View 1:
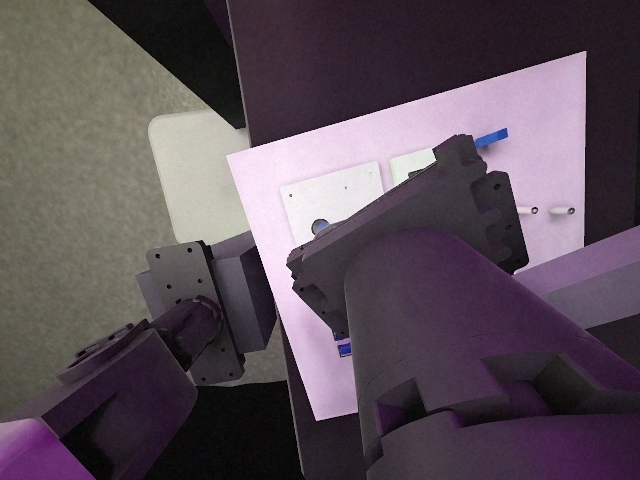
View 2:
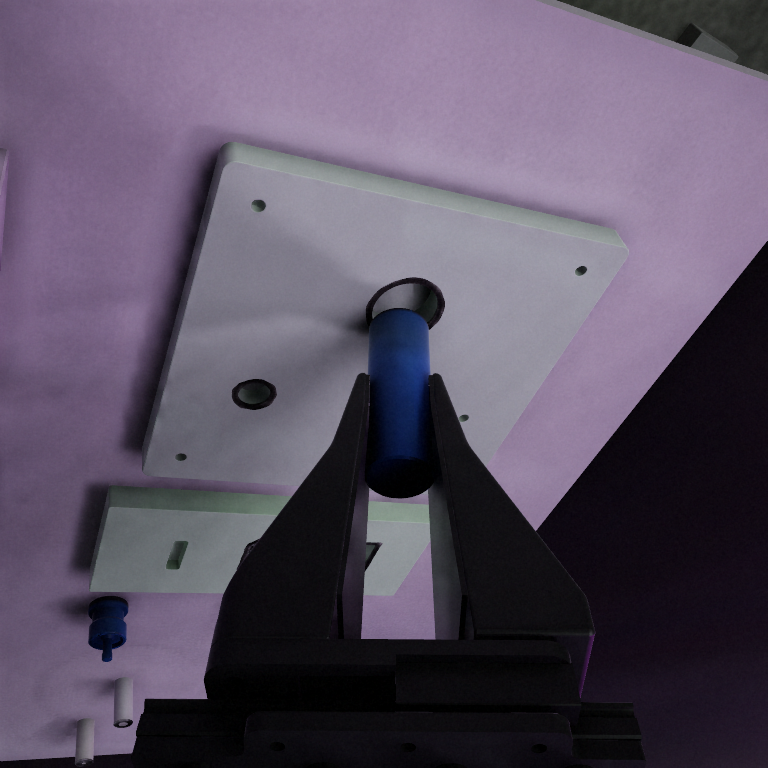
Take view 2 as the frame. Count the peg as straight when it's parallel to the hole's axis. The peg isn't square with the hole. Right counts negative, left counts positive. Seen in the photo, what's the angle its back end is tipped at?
12°
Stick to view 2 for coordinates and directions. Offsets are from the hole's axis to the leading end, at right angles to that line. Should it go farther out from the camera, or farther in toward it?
Farther in toward the camera, 2.3 mm.
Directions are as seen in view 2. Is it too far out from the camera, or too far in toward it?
Too far out from the camera, 2.3 mm.
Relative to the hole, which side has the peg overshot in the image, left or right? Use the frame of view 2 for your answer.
Left
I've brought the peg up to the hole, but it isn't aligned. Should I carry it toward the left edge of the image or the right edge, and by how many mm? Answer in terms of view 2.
The right edge, 3.3 mm
